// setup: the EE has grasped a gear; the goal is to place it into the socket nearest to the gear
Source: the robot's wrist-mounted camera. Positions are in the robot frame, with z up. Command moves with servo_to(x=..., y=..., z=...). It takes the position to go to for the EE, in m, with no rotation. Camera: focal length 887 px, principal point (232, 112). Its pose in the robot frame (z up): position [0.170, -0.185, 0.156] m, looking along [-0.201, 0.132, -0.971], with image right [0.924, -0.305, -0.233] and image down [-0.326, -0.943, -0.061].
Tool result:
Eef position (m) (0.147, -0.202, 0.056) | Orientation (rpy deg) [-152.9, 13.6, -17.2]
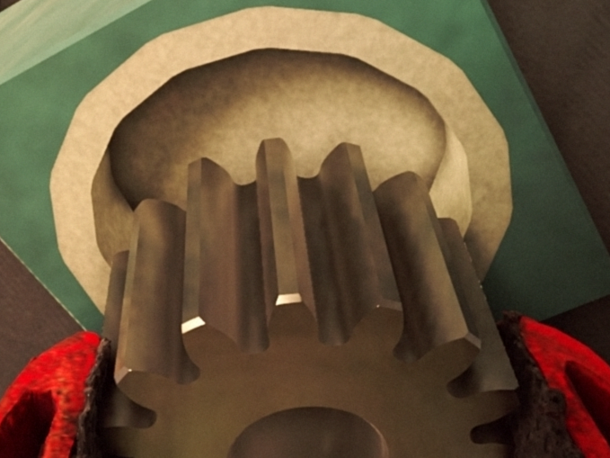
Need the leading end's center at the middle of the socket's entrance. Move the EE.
servo_to(x=0.149, y=-0.194, z=0.055)
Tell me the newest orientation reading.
[-152.9, 13.6, -17.2]
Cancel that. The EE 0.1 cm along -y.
servo_to(x=0.147, y=-0.203, z=0.056)
